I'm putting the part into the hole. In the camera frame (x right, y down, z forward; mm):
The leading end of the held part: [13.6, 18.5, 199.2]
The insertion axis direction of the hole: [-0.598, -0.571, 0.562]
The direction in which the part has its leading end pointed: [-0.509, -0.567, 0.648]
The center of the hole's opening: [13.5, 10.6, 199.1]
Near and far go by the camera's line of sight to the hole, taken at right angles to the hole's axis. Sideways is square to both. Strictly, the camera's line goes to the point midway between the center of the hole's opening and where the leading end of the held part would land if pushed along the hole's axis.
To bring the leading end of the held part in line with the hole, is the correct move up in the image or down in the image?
Up
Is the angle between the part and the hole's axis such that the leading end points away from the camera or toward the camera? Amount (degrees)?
6 degrees away
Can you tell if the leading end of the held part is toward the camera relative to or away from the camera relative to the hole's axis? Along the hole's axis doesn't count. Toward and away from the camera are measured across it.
Away
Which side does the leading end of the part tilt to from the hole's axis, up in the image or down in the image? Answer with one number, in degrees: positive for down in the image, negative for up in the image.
-3
